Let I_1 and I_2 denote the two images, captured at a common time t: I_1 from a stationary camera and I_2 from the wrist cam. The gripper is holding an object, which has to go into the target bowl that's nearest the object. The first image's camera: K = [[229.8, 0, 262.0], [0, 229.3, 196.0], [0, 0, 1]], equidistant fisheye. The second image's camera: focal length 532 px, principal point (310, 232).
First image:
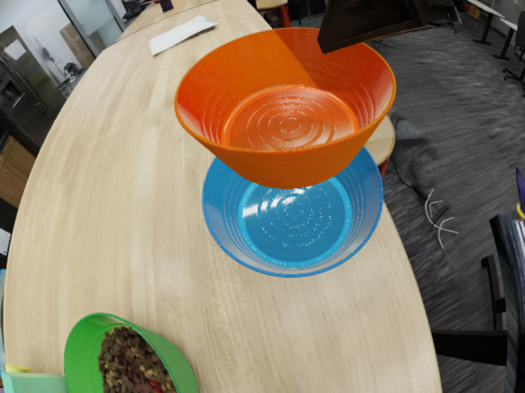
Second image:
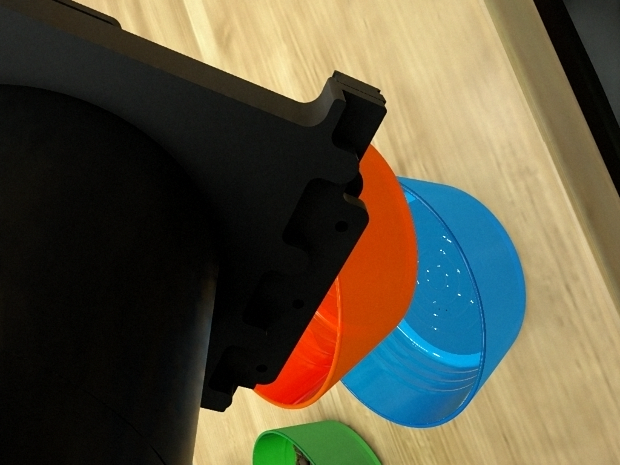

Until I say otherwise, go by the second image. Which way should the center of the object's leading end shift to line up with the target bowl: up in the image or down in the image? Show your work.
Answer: Leading end at (338, 234), target bowl at (373, 301)
Gap along the axis ≈ 13.0 mm
Pushed straight in, it lands at (360, 228)
Its miss has a component of 73.1 px up in the image
Scale that way ≈ 2.2 px/mm
Offset = 73.1 / 2.2 = 33.2 mm
=> down
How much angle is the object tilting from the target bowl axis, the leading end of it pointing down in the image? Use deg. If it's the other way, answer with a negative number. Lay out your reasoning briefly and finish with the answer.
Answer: Leading end at (338, 234)
10 mm back along its center line: (320, 239)
If it were straight, that would be at (320, 239)
The difference has a component of 0.2 px down in the image
At about 2.32 px/mm, that's 0.2 / 2.32 = 0.1 mm
Its back end leans asin(0.1 / 10) = 1° that way, so its leading end points up in the image
=> -1
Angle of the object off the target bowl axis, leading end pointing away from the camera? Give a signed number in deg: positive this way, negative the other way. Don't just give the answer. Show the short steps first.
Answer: If it were straight, the object would be seen about 53° from end-on
It's seen about 53° from end-on
Its back end leans 53 - 53 = 0°
=> 0
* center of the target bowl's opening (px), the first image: (291, 181)
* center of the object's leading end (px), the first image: (289, 128)
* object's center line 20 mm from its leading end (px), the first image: (287, 105)
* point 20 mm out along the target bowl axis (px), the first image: (288, 162)
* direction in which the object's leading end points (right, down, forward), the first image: [0.17, 0.46, 0.87]
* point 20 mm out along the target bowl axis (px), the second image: (340, 313)
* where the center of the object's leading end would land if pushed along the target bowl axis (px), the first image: (291, 140)
